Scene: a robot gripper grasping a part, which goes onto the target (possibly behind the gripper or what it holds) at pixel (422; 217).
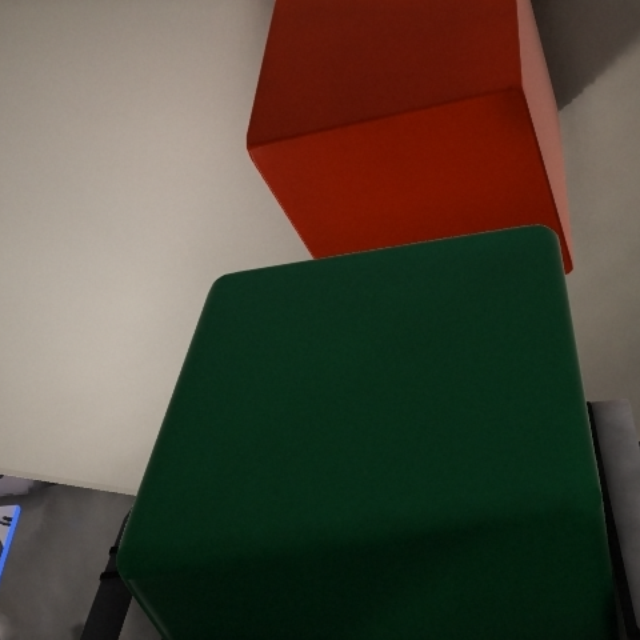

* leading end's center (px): [417, 375]
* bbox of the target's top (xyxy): [240, 84, 576, 317]
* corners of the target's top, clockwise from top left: [240, 147], [522, 84], [576, 276], [347, 317]
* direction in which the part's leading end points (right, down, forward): [-0.04, -0.62, 0.78]
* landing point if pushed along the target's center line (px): [424, 203]
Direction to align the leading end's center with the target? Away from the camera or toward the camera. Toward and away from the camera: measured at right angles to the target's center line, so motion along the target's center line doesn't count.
away
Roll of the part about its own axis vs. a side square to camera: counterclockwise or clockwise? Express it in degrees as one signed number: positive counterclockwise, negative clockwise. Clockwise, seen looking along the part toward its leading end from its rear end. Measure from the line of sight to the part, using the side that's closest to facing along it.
13
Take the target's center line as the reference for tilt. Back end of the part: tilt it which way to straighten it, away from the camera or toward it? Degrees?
Away from the camera, 14°
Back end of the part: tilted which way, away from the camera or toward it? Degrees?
Toward the camera, 14°
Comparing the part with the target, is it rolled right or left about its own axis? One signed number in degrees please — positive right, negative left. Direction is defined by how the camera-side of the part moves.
6
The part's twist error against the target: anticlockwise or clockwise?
The twist error is clockwise.
